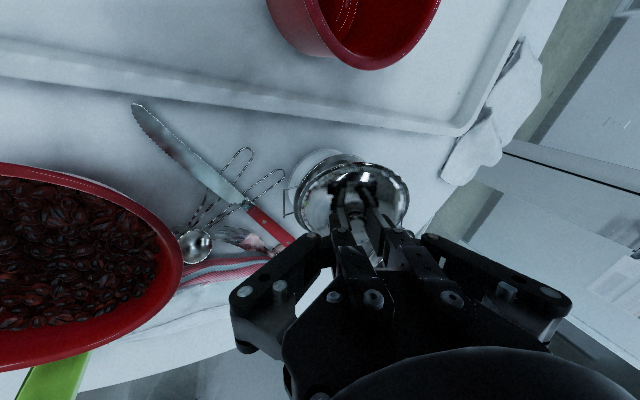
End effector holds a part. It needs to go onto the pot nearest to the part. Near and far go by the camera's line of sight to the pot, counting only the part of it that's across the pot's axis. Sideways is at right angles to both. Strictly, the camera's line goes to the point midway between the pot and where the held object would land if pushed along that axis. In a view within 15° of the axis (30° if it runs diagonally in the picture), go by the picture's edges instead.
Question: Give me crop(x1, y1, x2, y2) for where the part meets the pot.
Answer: crop(210, 20, 460, 270)
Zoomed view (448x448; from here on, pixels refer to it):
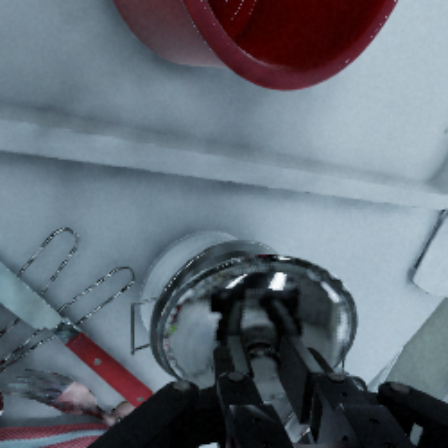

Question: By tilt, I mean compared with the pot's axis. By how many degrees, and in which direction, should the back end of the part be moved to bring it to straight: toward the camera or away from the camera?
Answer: 12°, away from the camera

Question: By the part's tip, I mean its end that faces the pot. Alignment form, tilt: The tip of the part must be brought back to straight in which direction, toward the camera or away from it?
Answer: The tip must be brought back 12° toward the camera.

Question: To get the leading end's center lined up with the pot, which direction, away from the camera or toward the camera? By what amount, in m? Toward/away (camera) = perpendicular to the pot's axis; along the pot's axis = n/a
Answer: Away, 0.0227 m

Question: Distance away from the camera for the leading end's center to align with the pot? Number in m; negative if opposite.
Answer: 0.0227

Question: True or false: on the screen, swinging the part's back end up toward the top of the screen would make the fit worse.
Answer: False
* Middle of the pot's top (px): (226, 318)
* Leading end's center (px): (255, 338)
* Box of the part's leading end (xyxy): [157, 253, 356, 399]
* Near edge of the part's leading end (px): (199, 271)
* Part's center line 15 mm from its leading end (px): (259, 361)
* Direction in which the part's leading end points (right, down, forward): [-0.01, -0.65, 0.76]
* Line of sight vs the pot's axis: 45°
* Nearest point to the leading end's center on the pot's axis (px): (271, 362)
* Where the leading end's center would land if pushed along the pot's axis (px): (210, 295)
